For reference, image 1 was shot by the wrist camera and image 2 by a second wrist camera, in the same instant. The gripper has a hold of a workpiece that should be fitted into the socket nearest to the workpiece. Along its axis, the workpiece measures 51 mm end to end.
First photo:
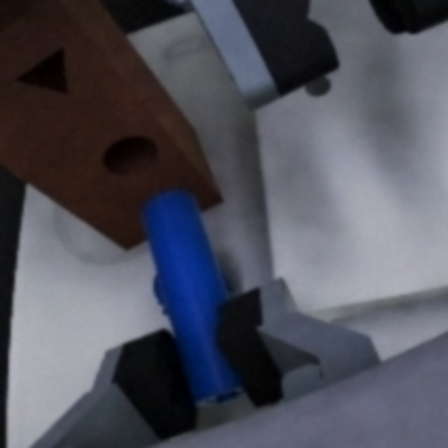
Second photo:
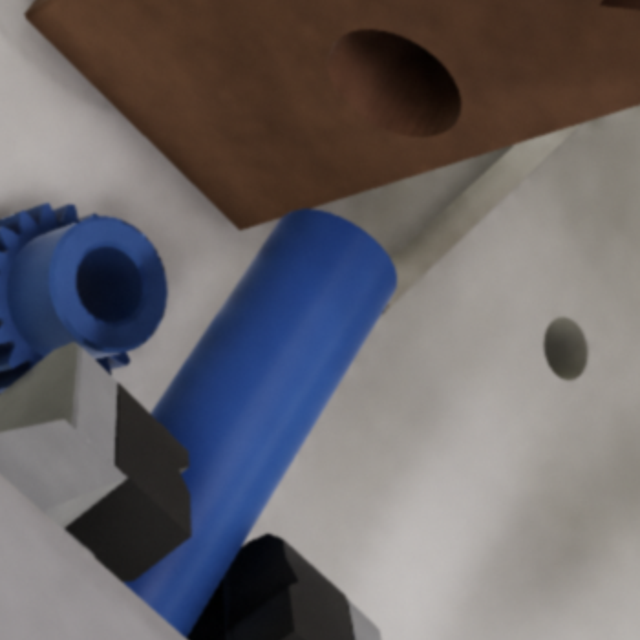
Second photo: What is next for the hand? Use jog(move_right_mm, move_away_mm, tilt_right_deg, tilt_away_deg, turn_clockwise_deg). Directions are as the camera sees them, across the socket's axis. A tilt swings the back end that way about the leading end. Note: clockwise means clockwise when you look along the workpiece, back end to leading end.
jog(-4.2, -3.9, 2, 0, 0)
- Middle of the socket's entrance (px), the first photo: (130, 156)
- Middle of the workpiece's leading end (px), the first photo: (168, 206)
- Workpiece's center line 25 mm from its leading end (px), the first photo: (194, 293)
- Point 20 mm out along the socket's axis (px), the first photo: (147, 214)
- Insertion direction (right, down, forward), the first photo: [-0.31, -0.82, 0.48]
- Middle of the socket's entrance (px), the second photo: (393, 85)
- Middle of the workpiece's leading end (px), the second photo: (338, 252)
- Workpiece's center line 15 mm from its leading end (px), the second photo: (271, 358)
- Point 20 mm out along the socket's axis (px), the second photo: (313, 216)
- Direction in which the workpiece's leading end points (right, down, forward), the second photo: [0.47, -0.74, 0.48]
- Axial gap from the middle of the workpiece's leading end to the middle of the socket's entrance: 19.7 mm
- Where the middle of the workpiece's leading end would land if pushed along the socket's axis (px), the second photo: (415, 122)
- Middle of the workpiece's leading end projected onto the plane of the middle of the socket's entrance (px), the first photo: (150, 150)
